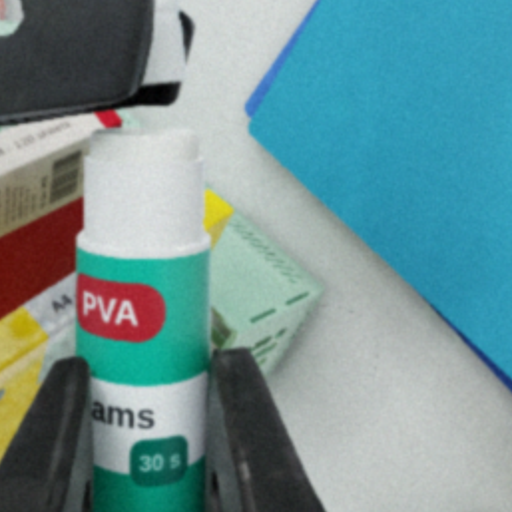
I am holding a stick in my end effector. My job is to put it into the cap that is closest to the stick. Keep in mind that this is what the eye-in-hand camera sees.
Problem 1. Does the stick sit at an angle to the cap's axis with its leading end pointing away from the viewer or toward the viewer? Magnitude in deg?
1° toward

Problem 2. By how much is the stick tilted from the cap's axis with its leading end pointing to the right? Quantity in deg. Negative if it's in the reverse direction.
6

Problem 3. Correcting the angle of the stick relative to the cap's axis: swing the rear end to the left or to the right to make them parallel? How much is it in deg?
6° right
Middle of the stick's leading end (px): [144, 129]
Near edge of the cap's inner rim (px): [119, 86]
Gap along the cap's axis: 6.5 mm
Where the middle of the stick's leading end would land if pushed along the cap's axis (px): [139, 85]
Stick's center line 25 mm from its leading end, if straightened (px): [162, 302]
